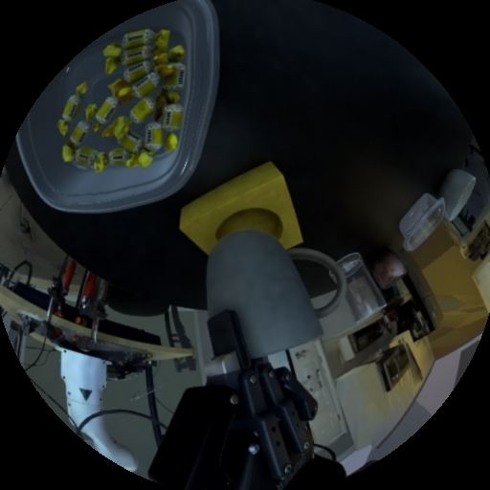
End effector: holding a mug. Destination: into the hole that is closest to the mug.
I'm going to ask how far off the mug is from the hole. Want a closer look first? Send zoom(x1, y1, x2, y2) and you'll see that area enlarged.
zoom(120, 170, 330, 380)
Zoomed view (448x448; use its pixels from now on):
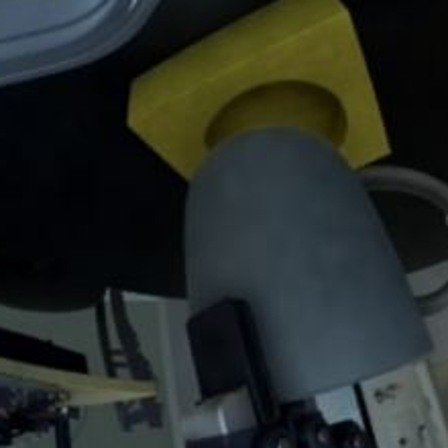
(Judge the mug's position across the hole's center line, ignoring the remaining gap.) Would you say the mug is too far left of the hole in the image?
Yes
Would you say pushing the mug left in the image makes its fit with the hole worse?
Yes
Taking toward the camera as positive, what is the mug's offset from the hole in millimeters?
3.8 mm
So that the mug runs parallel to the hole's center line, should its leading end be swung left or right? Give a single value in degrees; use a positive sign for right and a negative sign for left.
+1
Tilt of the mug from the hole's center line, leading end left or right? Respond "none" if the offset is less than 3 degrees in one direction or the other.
none
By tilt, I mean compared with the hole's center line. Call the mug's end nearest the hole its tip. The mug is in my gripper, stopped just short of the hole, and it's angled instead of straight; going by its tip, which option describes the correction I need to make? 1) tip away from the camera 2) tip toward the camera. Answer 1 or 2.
1
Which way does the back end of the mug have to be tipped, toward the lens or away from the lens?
Toward the lens
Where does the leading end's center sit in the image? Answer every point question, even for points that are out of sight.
(263, 169)
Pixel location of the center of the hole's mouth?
(278, 141)
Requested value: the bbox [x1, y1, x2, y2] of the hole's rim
[203, 79, 347, 187]
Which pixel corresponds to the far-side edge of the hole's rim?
(288, 183)
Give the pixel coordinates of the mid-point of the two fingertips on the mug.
(227, 312)
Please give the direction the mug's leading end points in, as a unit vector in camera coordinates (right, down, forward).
[-0.22, -0.77, 0.60]
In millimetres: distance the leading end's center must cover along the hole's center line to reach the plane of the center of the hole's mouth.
19.1 mm
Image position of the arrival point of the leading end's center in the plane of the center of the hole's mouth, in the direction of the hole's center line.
(256, 142)
